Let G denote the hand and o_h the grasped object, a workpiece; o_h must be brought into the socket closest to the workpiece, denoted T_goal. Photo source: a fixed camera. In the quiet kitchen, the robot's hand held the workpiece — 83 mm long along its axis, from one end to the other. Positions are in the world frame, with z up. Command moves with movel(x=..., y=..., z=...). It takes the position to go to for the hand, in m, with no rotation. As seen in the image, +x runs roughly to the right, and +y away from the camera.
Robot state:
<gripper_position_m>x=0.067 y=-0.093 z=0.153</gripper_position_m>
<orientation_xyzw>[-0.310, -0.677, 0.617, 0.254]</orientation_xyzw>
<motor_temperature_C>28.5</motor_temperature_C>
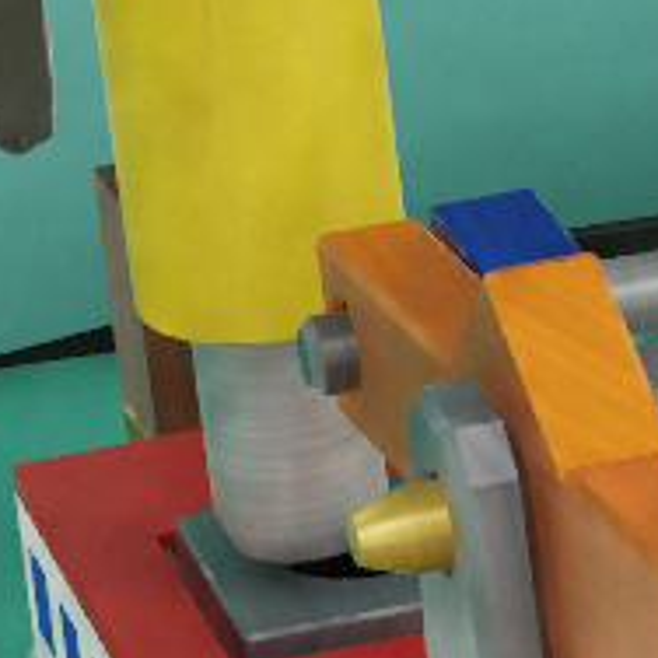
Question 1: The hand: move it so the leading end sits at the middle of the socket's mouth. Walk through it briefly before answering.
Now at x=0.067 y=-0.093 z=0.153
Move by x=0.004 y=0.001 z=-0.002
x: 0.067 + 0.004 = 0.071
y: -0.093 + 0.001 = -0.092
z: 0.153 - 0.002 = 0.151
Answer: movel(x=0.071, y=-0.092, z=0.151)

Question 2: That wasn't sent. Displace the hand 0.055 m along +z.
movel(x=0.067, y=-0.093, z=0.208)
